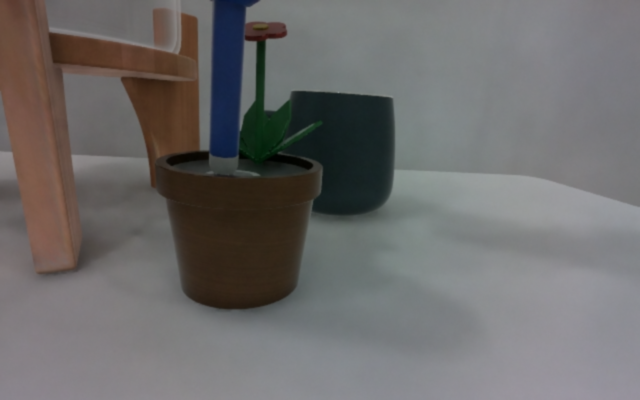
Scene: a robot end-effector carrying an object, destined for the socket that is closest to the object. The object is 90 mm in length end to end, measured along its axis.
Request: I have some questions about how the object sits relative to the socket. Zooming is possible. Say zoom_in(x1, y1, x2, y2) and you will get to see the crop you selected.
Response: zoom_in(150, 80, 270, 200)
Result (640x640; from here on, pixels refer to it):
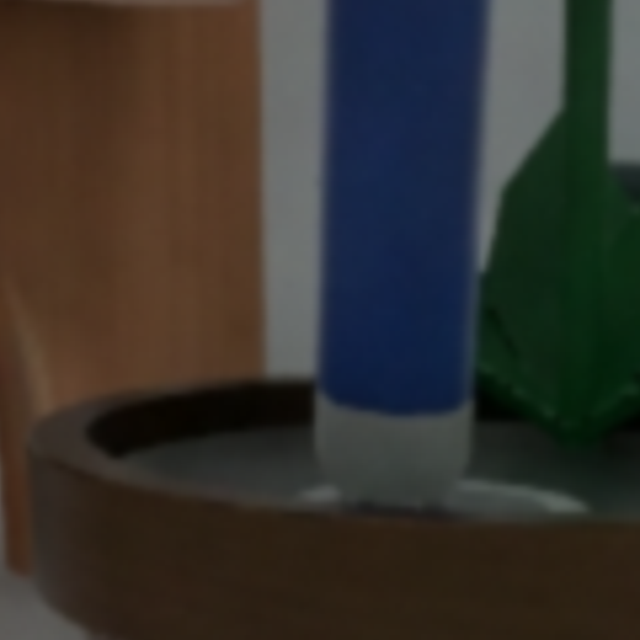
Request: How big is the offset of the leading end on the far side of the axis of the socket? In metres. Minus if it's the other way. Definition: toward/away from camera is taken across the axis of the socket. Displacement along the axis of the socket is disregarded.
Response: 0.000
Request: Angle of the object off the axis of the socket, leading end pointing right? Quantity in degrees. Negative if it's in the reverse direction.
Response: -2.2
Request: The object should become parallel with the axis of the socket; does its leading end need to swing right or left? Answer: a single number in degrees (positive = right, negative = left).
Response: +2.2
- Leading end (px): (391, 487)
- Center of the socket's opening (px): (438, 508)
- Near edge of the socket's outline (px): (440, 531)
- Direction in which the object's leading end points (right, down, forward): [-0.13, 0.92, 0.37]
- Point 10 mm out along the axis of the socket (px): (439, 372)
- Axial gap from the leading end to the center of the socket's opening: 0.002 m
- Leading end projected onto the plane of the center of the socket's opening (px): (391, 508)
